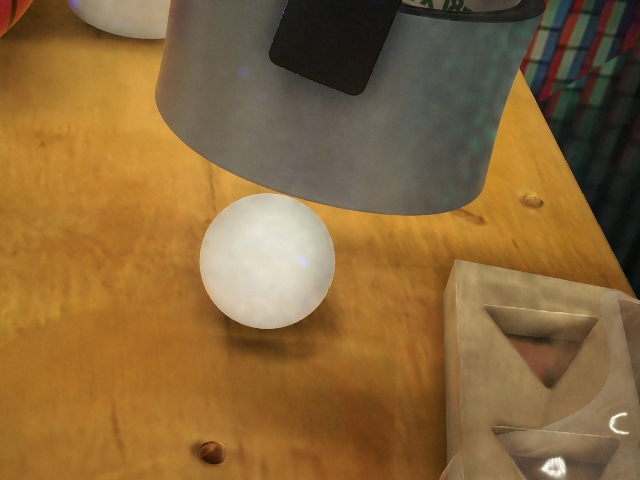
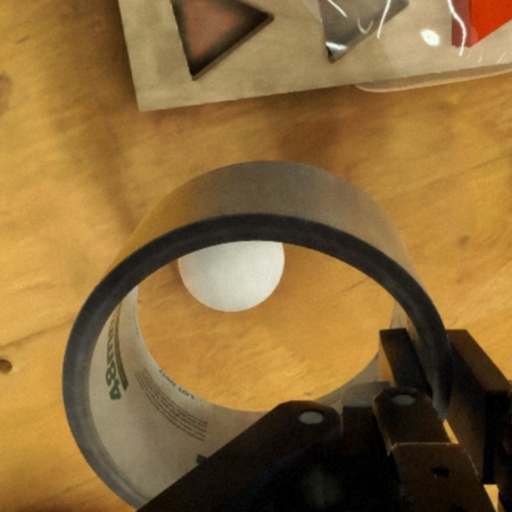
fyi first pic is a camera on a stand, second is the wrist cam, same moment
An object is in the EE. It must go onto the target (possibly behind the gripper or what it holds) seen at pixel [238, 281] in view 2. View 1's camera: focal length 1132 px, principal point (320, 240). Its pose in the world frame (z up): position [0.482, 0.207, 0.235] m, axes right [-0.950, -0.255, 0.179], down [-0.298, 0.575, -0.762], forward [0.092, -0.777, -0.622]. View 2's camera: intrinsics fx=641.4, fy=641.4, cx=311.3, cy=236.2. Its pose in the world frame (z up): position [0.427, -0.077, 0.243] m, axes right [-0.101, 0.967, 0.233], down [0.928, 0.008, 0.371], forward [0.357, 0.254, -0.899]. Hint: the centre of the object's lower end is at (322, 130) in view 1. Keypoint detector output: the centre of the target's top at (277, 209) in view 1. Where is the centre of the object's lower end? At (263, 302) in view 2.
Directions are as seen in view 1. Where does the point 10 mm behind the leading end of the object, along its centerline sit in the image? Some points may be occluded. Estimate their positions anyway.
(331, 95)
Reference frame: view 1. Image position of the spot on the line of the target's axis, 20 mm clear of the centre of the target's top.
(289, 152)
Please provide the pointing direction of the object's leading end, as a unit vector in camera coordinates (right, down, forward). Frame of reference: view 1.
[-0.25, 0.86, 0.44]
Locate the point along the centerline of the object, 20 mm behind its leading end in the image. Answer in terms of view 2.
(260, 334)
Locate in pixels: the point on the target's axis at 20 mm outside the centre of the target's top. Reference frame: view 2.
(246, 307)
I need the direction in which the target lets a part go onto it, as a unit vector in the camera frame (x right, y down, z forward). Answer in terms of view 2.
[-0.23, -0.37, 0.90]
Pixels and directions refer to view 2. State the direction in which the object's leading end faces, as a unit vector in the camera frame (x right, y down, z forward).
[-0.02, -0.34, 0.94]
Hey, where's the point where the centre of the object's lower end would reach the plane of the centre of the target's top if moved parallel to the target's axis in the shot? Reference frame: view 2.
(248, 260)
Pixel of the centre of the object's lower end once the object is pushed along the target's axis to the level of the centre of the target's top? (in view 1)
(301, 224)
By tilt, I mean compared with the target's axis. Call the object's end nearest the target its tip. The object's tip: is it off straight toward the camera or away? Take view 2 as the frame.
Away, by 5°.
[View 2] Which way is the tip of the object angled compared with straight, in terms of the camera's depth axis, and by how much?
Away from the camera, 5°
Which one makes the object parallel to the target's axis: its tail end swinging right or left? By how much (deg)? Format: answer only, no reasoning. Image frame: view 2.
11 deg right
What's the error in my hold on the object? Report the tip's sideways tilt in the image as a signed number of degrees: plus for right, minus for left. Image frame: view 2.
11°
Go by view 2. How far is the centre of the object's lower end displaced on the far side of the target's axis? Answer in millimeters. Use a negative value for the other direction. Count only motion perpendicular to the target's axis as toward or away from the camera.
-7
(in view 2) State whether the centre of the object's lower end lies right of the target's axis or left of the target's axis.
Right
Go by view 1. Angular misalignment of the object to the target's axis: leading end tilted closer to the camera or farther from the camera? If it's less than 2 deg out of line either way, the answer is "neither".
Closer
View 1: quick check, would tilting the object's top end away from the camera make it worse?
yes
